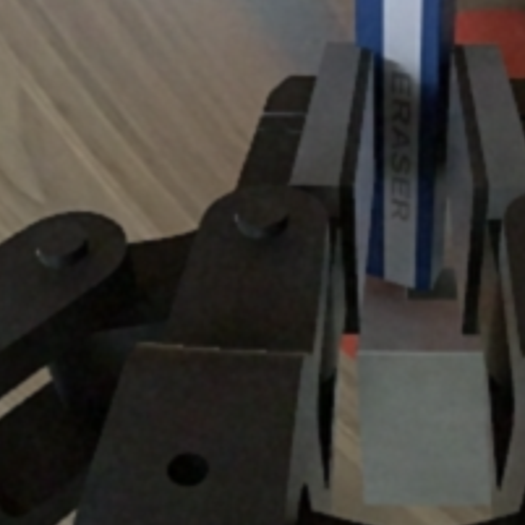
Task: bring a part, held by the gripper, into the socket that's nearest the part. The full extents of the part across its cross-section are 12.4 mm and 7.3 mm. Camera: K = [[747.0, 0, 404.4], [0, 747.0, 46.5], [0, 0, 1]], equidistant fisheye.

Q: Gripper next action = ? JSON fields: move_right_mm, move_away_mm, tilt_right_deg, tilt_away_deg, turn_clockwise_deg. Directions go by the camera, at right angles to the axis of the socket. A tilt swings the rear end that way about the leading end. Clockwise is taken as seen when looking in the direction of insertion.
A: {"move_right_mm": 7.2, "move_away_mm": -0.2, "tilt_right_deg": 0, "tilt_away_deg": 2, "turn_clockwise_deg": -21}

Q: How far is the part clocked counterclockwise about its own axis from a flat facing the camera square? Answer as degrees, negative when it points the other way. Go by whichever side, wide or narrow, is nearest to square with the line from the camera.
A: -22

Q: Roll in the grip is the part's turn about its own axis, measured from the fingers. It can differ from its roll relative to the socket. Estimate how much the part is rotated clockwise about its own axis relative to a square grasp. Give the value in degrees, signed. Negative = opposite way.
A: 22

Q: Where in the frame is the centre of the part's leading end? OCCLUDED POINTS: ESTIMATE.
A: [402, 270]

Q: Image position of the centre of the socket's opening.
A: [444, 283]

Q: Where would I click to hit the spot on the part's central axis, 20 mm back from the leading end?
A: [403, 178]

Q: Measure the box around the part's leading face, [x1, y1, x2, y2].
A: [360, 248, 444, 294]

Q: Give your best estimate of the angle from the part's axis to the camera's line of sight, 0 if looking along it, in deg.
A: 46

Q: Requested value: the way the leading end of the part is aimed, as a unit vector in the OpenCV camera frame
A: [-0.01, 0.89, 0.45]

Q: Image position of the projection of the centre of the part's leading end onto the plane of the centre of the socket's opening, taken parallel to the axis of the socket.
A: [402, 281]
